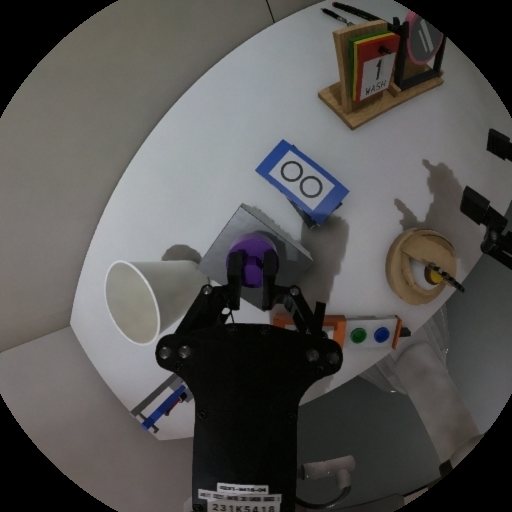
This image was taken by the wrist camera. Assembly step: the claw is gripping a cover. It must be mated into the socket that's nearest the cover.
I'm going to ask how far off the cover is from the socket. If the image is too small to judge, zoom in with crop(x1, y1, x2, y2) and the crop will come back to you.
crop(170, 160, 350, 340)
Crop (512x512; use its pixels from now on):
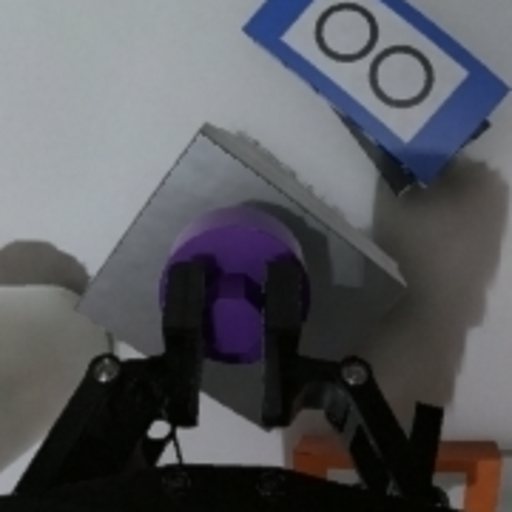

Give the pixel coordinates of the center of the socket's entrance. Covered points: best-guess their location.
[233, 313]

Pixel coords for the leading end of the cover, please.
[236, 272]

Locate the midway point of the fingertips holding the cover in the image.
[234, 288]

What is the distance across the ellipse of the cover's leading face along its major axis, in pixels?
136 px

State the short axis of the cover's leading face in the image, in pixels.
126 px

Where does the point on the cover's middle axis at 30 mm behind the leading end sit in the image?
[233, 321]

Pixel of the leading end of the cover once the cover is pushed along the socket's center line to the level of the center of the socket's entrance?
[238, 240]

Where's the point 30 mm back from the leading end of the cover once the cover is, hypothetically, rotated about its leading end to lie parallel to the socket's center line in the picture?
[232, 322]

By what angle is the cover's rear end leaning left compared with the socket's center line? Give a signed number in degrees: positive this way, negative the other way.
0

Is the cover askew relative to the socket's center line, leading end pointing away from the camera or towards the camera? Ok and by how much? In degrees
Away, 1 degree

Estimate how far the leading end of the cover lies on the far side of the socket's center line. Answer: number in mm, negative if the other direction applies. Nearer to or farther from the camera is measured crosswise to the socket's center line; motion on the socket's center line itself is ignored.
-26.2

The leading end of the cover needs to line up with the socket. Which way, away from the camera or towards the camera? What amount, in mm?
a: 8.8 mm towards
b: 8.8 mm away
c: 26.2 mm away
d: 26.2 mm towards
c
